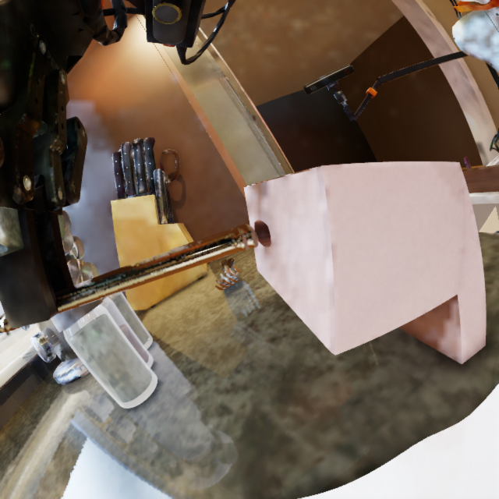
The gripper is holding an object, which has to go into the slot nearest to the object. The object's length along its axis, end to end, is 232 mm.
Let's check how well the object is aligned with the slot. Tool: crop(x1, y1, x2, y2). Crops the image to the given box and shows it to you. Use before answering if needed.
crop(30, 100, 330, 400)
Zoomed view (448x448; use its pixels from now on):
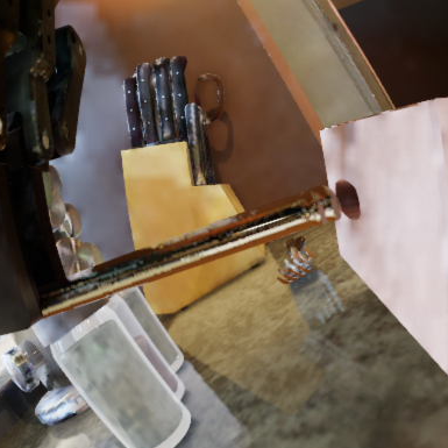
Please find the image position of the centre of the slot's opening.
[346, 199]
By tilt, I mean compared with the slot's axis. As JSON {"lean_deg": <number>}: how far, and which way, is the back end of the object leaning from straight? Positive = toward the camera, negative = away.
{"lean_deg": 5.1}
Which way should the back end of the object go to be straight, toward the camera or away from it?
Away from the camera, by 5.1°.
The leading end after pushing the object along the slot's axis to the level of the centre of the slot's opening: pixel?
[346, 197]
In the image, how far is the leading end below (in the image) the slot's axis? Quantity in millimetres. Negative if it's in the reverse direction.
-0.4
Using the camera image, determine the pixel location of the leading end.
[332, 200]
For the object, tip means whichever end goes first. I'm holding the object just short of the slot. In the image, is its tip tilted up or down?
Up
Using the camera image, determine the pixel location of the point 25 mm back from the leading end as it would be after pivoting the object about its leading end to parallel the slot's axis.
[230, 221]
